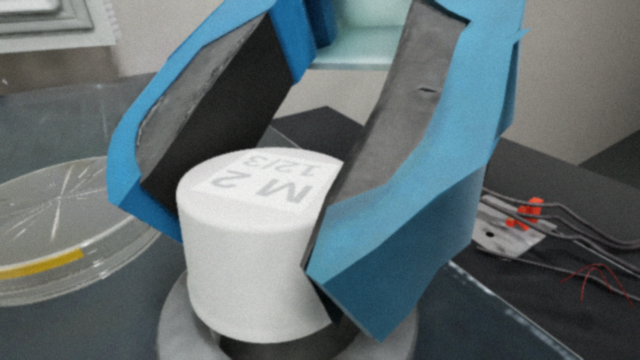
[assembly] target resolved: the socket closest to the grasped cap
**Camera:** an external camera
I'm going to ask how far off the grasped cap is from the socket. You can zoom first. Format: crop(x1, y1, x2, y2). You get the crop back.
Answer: crop(80, 20, 420, 360)
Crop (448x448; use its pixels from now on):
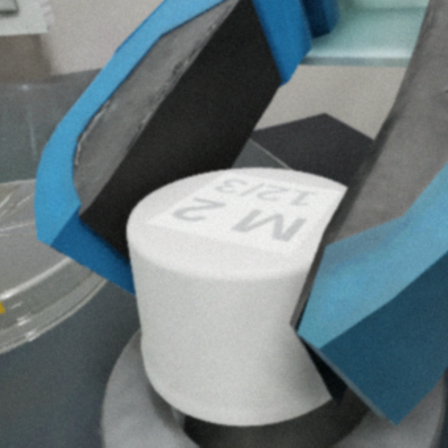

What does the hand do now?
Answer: Swing the grasped cap's upper end 5° left and 4° toward the camera, pivoting on its leading end. Shift the grasped cap 3 mm right and 1 mm away from the camera. Then guide it straight in.

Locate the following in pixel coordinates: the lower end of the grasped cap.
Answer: (257, 332)

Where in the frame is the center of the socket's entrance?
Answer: (276, 359)

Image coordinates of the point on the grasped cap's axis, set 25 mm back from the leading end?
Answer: (253, 217)

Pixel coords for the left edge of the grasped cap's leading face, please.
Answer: (144, 345)

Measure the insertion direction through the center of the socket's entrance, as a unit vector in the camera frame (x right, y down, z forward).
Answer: [0.04, 0.86, 0.52]

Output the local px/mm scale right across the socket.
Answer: 4.8

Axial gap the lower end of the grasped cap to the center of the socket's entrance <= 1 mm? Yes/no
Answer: No

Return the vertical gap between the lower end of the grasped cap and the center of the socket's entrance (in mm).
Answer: 10 mm

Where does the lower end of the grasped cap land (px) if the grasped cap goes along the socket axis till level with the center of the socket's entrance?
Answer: (262, 367)

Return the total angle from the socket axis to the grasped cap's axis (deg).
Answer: 7°
